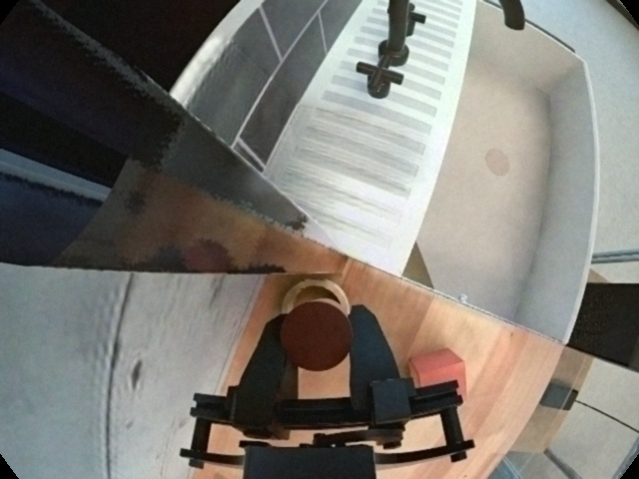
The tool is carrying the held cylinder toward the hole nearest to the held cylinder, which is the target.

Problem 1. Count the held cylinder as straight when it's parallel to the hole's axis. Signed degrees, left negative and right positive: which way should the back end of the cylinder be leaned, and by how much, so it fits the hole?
-3°
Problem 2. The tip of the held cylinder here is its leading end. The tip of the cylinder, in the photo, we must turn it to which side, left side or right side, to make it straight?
right
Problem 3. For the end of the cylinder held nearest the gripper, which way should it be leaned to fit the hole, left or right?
left
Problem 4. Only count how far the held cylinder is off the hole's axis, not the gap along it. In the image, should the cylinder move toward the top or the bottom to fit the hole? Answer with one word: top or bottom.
top
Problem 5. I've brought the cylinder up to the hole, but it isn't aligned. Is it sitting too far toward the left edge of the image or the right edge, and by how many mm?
The right edge, 6.9 mm
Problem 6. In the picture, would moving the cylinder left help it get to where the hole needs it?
Yes
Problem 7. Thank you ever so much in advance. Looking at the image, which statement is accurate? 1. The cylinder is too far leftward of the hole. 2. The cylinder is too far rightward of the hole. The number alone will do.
2
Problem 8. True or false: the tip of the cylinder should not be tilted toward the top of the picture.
False
